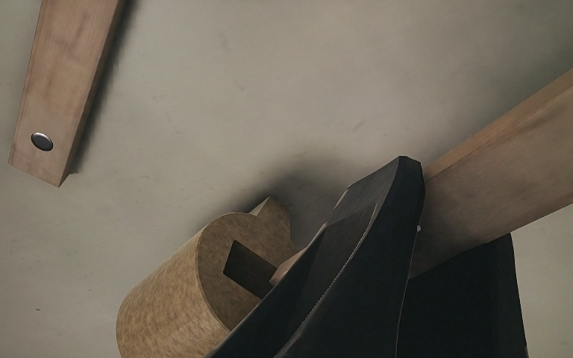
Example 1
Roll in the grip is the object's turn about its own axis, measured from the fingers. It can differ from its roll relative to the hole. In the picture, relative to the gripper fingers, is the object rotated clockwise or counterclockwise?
It's rotated clockwise.
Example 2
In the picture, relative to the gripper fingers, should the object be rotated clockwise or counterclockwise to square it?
It should be rotated counterclockwise.
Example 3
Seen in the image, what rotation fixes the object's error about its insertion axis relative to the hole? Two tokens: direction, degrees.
anticlockwise 13
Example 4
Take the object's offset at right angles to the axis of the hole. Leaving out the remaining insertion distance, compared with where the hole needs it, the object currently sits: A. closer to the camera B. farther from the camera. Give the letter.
B
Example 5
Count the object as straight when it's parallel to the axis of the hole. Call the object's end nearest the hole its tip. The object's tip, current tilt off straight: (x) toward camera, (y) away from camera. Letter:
y
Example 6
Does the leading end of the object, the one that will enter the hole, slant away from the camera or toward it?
away
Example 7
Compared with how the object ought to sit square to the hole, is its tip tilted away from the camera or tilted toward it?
Away from the camera
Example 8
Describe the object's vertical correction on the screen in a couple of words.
Move it up
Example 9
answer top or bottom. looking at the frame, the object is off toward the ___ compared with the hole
bottom
